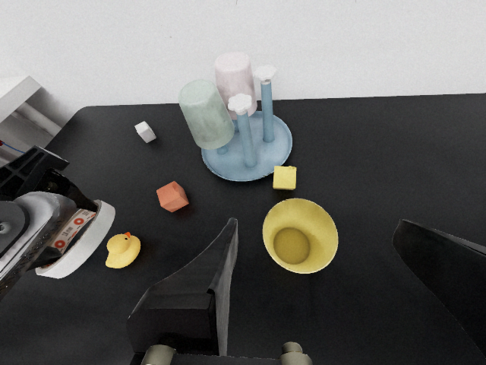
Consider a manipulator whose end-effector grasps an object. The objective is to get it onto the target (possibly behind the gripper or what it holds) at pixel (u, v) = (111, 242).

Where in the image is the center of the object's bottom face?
(86, 237)
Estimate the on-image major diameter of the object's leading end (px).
91
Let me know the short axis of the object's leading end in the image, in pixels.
27
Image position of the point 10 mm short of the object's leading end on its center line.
(77, 234)
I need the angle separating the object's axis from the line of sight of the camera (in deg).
71.0
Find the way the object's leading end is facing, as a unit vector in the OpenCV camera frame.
[0.45, 0.59, 0.67]
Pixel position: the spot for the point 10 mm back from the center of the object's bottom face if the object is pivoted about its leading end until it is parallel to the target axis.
(78, 236)
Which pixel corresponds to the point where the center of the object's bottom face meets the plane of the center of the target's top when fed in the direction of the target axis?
(112, 243)
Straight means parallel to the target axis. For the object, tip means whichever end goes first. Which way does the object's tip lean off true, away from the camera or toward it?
Toward
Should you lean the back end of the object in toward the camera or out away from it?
toward
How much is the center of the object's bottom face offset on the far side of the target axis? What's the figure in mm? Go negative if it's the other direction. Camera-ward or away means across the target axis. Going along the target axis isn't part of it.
-2
